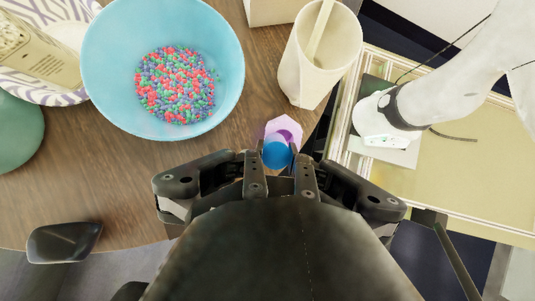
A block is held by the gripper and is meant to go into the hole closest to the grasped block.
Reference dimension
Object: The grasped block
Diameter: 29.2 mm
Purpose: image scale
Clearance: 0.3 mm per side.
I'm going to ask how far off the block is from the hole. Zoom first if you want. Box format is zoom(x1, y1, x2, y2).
zoom(240, 100, 340, 200)
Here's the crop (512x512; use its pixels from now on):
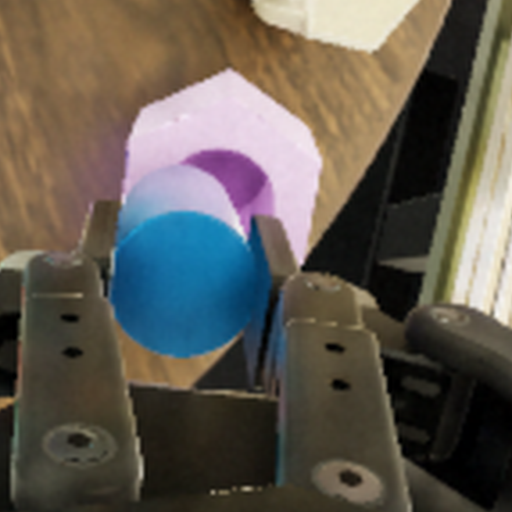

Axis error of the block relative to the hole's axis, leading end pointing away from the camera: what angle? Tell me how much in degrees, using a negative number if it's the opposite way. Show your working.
If it were straight, the block would be seen about 20° from end-on
It's seen about 12° from end-on
Its rear end leans 20 - 12 = 8° nearer to the camera, so its leading end points further from the camera
=> 8

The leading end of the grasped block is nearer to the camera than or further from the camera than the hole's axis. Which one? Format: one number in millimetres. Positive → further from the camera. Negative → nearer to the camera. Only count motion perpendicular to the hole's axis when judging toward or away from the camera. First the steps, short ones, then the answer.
Leading end at (177, 220), hole at (217, 204)
Gap along the axis ≈ 3.1 mm
Pushed straight in, it lands at (177, 216)
Its miss has a component of 15.7 px further from the camera
Scale that way ≈ 3.61 px/mm
Offset = 15.7 / 3.61 = 4.3 mm
=> 4.3

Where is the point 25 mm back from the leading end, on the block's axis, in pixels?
(179, 242)

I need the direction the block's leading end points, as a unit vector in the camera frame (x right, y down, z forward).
[0.03, -0.26, 0.97]

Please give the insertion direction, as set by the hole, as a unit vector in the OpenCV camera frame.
[0.10, -0.37, 0.92]

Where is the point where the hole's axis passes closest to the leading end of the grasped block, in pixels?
(217, 208)

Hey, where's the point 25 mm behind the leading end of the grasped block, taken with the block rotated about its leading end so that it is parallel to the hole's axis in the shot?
(170, 255)
